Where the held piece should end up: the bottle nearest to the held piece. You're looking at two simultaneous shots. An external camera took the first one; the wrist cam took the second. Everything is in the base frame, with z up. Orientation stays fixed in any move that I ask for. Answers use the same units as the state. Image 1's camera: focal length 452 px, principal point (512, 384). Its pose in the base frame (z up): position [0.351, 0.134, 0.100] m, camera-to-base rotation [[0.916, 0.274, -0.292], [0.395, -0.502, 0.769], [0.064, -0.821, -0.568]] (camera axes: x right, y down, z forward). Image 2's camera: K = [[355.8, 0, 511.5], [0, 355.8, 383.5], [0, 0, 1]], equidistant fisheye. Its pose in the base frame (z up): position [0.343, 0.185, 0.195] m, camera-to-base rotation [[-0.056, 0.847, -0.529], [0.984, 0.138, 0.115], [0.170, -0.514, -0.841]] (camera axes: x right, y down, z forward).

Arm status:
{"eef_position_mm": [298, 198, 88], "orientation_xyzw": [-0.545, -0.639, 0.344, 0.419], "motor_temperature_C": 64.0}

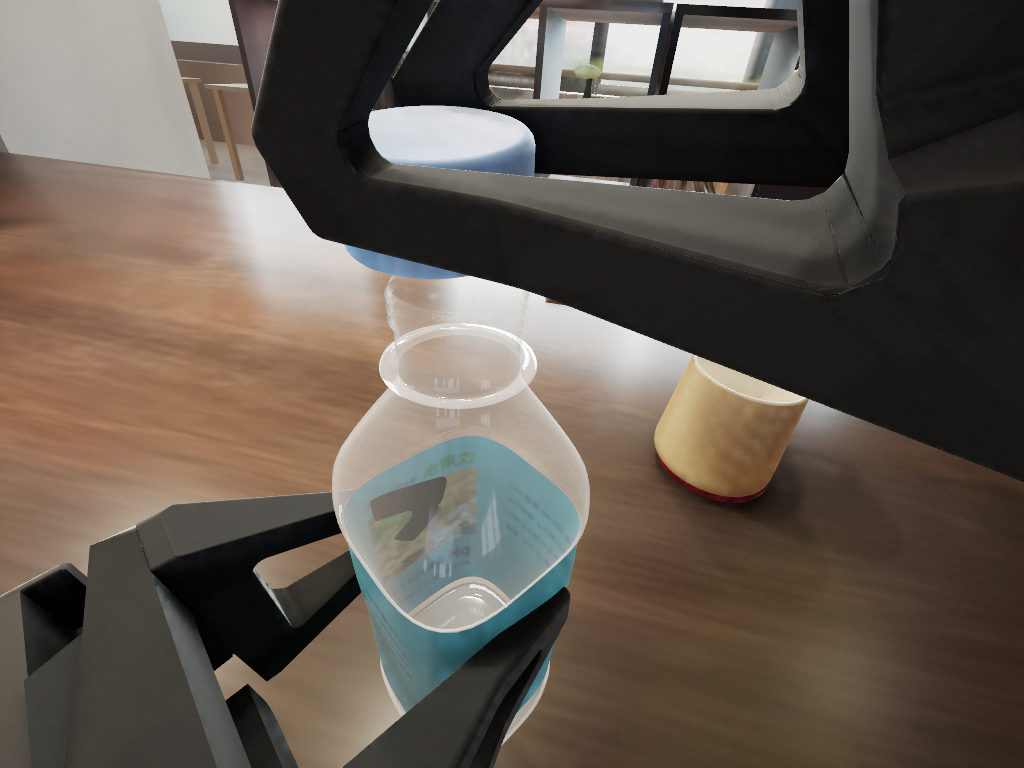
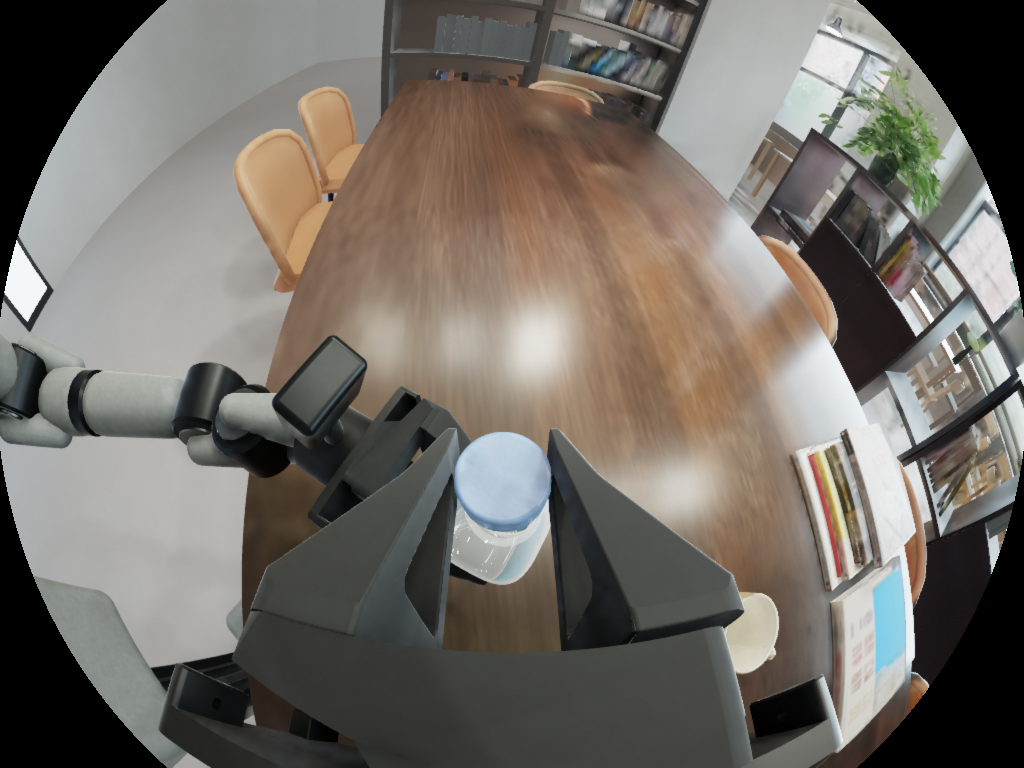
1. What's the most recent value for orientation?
[-0.545, -0.639, 0.344, 0.419]
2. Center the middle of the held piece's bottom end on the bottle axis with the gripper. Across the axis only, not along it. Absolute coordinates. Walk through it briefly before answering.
Now at [298, 198, 88]
Move by [1, 4, 0]
x: 298 + 1 = 299
y: 198 + 4 = 202
z: 88 + 0 = 88
=> [299, 202, 88]
